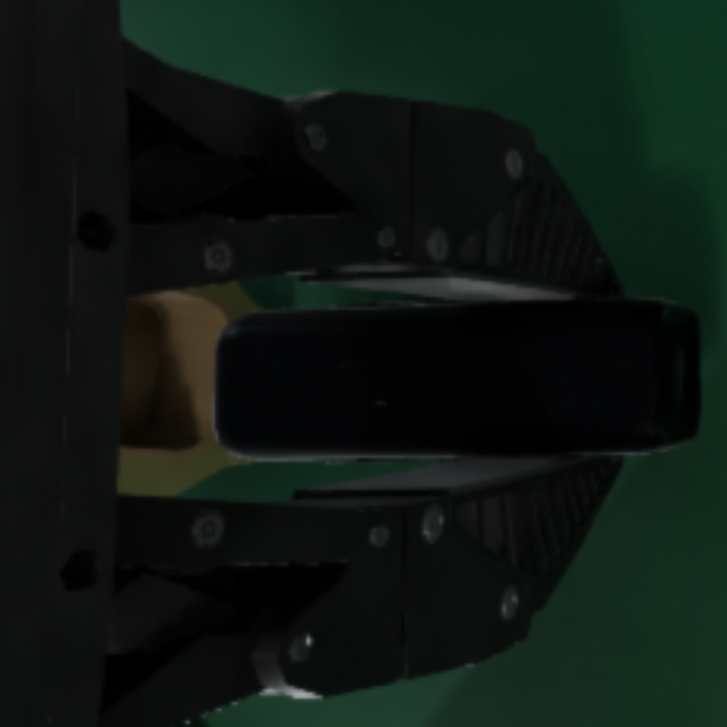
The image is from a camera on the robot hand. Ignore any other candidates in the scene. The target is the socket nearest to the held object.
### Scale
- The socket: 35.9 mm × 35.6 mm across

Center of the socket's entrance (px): [154, 367]
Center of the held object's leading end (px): [266, 384]
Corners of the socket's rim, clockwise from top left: [93, 268], [234, 308], [207, 453], [53, 441]
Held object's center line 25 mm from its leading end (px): [372, 381]
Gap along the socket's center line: 25.6 mm
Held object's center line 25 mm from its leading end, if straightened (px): [377, 382]
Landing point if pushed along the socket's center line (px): [154, 386]

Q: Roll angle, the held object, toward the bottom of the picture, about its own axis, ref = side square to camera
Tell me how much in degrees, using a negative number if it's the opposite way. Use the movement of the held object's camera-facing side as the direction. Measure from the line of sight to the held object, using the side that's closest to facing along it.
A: +0.1

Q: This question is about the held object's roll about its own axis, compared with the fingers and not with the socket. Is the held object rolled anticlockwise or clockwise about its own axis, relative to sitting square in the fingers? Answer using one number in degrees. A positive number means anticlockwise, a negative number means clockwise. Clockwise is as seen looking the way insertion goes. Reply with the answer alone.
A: -0.2

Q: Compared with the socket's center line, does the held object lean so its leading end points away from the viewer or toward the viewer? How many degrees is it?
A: Away, 3.9°

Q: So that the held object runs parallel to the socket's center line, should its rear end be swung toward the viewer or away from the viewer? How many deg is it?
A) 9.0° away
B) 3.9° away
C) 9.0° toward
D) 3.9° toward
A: B

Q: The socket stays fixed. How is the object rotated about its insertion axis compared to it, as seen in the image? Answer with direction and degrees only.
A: counterclockwise 9.6 degrees

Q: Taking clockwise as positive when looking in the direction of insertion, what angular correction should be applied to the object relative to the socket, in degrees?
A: 9.6°
